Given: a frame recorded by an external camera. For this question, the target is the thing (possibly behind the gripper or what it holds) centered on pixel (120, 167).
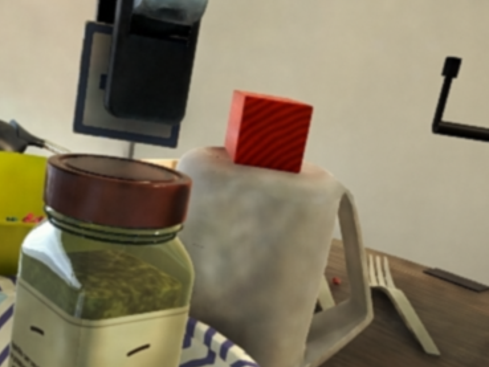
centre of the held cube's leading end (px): (124, 135)
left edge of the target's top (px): (46, 156)
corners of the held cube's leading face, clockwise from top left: (77, 123), (168, 137), (178, 149), (71, 133)
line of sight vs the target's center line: 80.3°
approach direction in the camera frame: [-0.15, 0.95, 0.28]
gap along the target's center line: 8.9 mm
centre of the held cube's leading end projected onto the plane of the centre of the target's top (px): (120, 164)
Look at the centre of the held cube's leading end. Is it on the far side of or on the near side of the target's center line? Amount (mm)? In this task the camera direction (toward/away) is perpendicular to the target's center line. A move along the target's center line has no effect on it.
Hard to tell from this view: somewhere between 1.0 mm to the near side and 9.0 mm to the far side. I'd look again from closer, or from another side.
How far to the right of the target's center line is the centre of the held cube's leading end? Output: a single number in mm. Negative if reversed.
-0.2
